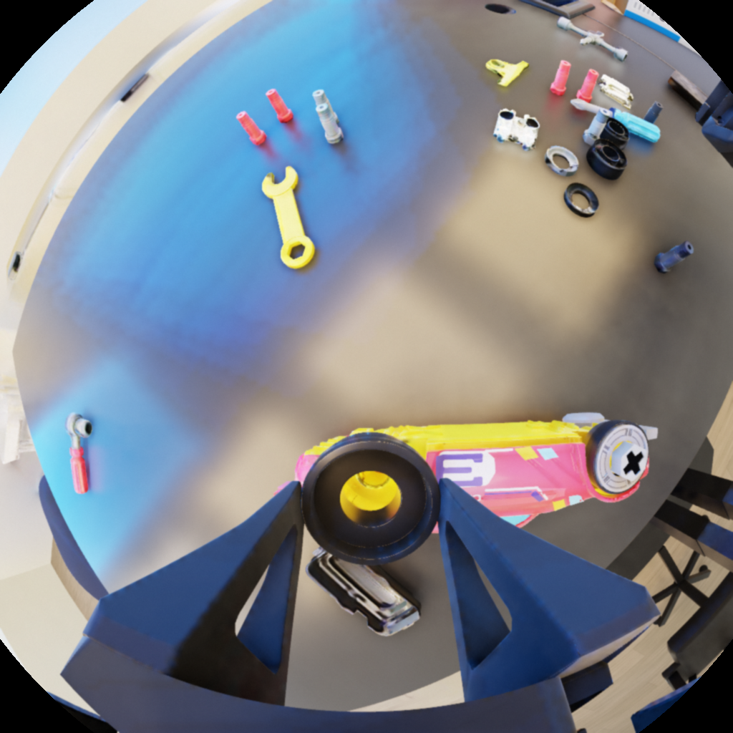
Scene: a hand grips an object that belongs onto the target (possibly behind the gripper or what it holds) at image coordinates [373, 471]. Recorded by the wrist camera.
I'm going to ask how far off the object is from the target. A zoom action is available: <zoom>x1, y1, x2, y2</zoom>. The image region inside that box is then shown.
<zoom>290, 390, 460, 560</zoom>
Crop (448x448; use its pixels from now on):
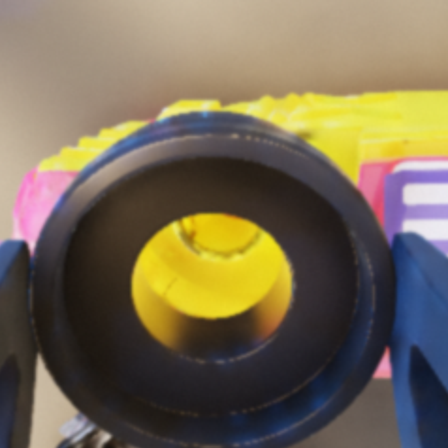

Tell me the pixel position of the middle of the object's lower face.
x=211, y=253

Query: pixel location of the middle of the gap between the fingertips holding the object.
x=211, y=276

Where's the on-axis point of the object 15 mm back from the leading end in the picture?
x=211, y=288

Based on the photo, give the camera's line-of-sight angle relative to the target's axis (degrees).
18

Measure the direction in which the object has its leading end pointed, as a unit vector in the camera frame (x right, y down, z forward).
[0.01, 0.05, 1.00]

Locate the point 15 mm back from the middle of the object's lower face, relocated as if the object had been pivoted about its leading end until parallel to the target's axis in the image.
x=190, y=285

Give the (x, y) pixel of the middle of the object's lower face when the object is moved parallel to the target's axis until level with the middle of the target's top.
x=249, y=192

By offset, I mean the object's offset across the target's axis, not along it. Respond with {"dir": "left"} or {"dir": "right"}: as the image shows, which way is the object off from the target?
{"dir": "right"}

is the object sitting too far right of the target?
yes

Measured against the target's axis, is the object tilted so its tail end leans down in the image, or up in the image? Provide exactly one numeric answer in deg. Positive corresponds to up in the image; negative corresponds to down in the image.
-1

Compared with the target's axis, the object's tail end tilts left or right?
right

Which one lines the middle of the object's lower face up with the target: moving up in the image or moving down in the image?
down

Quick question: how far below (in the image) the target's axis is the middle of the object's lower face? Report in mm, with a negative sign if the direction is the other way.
-4.9
